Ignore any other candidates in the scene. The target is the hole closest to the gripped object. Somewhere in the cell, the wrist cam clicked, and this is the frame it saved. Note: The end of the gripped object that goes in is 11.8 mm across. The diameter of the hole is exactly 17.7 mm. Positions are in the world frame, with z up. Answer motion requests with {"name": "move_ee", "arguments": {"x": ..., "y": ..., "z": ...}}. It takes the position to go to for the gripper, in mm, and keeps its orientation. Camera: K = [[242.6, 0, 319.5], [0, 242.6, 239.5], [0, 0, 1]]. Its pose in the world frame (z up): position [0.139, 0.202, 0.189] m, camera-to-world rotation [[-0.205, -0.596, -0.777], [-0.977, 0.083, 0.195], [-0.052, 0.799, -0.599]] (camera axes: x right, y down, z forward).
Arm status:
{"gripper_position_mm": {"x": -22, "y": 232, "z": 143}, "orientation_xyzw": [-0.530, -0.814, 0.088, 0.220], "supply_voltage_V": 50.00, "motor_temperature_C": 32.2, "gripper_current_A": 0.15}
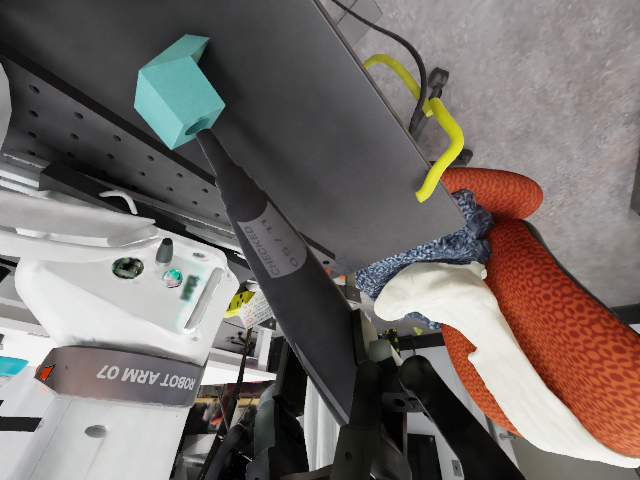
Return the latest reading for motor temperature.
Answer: 32.2 C

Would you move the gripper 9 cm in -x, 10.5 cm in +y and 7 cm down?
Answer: {"name": "move_ee", "arguments": {"x": -112, "y": 337, "z": 73}}
